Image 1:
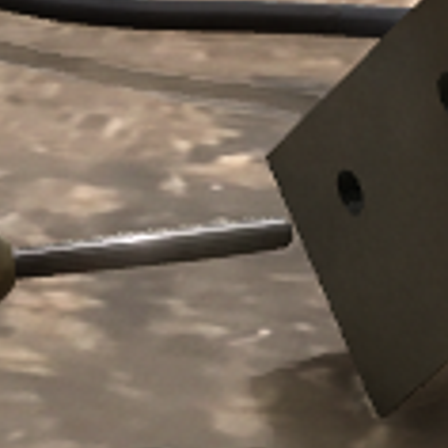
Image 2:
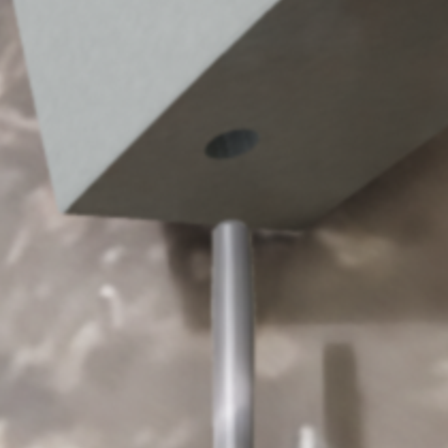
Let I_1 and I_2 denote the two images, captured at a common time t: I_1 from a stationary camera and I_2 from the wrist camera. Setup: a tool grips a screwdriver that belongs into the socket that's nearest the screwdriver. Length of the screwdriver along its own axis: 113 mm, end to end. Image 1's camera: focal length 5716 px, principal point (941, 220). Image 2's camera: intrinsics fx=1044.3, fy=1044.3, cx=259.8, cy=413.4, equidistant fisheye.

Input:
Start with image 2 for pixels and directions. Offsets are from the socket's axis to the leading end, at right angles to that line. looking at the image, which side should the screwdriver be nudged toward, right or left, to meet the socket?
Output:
right
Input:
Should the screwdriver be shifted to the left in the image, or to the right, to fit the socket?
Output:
It should be shifted to the right.
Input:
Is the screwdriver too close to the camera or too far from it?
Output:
Too far
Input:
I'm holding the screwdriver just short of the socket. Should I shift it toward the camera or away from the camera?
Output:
I should shift it toward the camera.
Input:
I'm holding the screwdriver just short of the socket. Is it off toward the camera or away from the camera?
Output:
It's off away from the camera.
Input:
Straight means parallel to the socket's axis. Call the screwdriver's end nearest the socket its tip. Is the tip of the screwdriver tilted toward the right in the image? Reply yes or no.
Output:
yes
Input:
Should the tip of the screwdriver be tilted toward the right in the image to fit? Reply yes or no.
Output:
no
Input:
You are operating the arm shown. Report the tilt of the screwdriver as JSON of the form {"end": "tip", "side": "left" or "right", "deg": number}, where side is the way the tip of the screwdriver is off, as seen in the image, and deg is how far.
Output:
{"end": "tip", "side": "right", "deg": 14}
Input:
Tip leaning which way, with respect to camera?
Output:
Away from the camera.
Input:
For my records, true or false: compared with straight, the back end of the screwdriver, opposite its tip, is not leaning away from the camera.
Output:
True
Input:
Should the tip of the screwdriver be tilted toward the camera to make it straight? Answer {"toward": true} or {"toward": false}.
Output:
{"toward": true}
